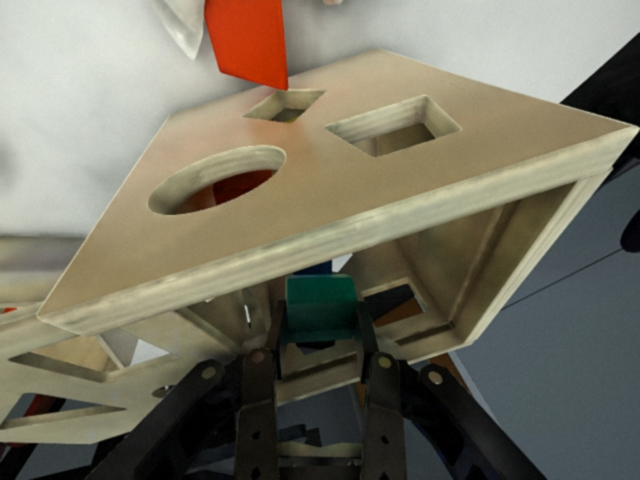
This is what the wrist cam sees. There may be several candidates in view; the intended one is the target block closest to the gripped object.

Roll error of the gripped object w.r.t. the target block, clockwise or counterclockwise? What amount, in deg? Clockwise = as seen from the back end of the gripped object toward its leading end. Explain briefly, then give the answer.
Across its leading end, its midline runs from (285, 281) to (343, 280)
Matched to the target block, that would run from (285, 284) to (344, 278)
So it's rolled about 8° clockwise
Answer: 8 deg clockwise

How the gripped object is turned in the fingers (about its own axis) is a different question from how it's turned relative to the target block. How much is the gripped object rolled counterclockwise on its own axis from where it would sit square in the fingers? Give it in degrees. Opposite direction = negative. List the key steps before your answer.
Across its leading end, its midline runs from (285, 281) to (343, 280)
Square in the fingers, that would run from (285, 283) to (344, 278)
So it's rolled about 7° clockwise
Answer: -7

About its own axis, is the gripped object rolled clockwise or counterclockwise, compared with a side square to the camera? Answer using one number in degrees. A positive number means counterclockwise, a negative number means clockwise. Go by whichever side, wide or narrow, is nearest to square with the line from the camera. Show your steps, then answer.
Across its leading end, its midline runs from (285, 281) to (343, 280)
Square to the camera, that would run from (286, 284) to (344, 277)
So it's rolled about 10° clockwise
Answer: -10

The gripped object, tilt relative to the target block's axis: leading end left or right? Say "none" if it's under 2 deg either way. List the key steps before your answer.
Leading end at (315, 281)
30 mm back along its center line: (320, 323)
If it were straight, that would be at (325, 321)
The difference has a component of 6.0 px left
At about 1.67 px/mm, that's 6.0 / 1.67 = 3.6 mm
Its back end leans asin(3.6 / 30) = 7° that way, so its leading end points right
Answer: right
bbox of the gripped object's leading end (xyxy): [285, 272, 346, 289]
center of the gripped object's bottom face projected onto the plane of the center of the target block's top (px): (312, 268)
